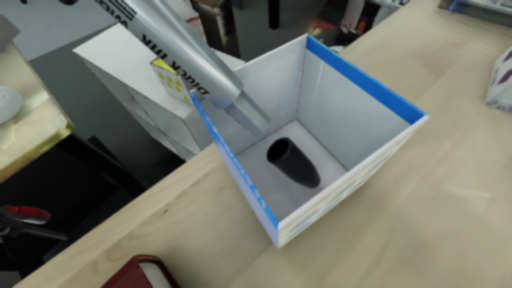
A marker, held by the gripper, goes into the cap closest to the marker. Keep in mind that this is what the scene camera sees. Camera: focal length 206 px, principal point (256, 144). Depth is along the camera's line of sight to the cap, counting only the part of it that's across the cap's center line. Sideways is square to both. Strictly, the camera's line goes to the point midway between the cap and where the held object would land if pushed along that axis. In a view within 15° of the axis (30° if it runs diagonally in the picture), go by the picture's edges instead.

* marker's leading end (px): (261, 127)
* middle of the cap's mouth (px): (278, 149)
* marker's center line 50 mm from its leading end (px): (201, 69)
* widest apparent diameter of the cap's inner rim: 25 px
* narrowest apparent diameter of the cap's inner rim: 15 px
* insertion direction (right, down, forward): [0.64, 0.56, 0.52]
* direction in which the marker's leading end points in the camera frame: [0.64, 0.56, 0.52]
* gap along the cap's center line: 22.7 mm
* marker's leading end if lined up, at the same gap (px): (258, 130)
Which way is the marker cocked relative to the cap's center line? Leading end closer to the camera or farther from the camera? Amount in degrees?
farther, 0.2°
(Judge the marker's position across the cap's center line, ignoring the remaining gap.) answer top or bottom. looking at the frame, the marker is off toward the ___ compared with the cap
top
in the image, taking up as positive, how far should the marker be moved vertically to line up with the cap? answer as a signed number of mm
-3.1 mm
